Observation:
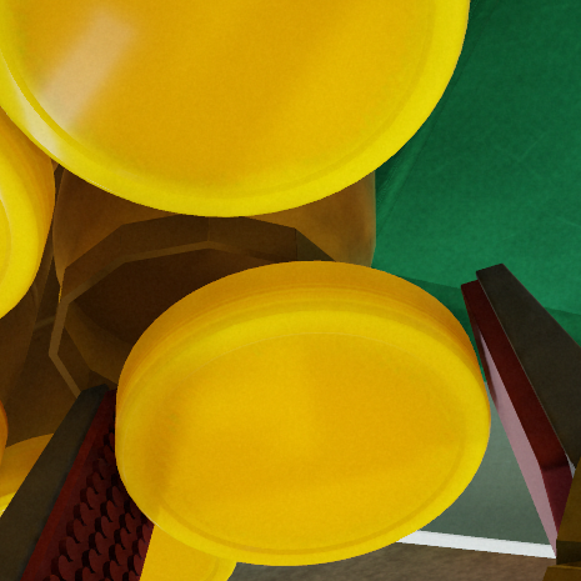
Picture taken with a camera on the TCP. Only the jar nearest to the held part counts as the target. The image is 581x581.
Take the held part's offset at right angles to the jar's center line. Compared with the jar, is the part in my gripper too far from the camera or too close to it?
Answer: It's too far from the camera.
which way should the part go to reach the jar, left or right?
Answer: left
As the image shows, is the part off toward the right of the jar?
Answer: Yes
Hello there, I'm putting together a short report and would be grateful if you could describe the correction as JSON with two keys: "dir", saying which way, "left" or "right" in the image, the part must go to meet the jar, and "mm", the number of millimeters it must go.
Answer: {"dir": "left", "mm": 15.0}
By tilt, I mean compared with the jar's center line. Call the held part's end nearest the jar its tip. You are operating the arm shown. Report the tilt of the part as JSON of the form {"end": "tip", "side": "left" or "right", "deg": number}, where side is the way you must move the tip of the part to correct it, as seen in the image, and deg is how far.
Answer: {"end": "tip", "side": "right", "deg": 2.4}
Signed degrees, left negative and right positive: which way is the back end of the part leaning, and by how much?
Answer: +2.4°
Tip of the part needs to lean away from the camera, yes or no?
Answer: No
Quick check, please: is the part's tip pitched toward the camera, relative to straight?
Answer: No
